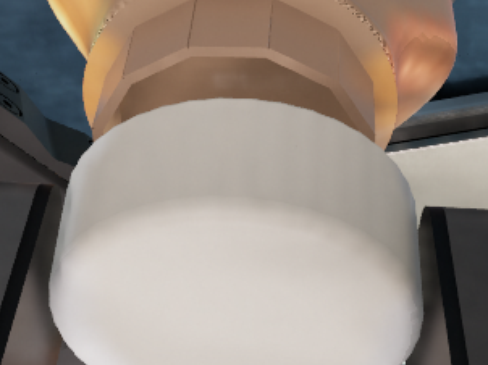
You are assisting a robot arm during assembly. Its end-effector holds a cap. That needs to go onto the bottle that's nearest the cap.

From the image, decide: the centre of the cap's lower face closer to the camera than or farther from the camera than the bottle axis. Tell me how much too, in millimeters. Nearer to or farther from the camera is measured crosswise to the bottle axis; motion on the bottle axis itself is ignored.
Farther, 0.2 mm

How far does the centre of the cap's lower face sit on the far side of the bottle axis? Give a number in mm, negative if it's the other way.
0.2

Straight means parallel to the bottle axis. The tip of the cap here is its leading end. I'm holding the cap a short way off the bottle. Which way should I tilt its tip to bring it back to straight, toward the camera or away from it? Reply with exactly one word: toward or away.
away

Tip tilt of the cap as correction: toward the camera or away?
As correction, the tip should be tilted 7.0° away from the camera.

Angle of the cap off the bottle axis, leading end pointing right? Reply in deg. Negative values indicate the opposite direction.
-0.7

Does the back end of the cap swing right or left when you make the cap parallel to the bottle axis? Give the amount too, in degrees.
Left, 0.7°
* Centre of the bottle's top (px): [233, 160]
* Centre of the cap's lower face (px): [241, 218]
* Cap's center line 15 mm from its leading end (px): [233, 327]
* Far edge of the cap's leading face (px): [231, 314]
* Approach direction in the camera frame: [0.09, -0.65, 0.76]
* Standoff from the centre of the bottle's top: 9.7 mm
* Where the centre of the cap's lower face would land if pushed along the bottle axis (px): [246, 162]
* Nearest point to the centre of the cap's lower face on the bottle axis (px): [227, 215]
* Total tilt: 7.1°
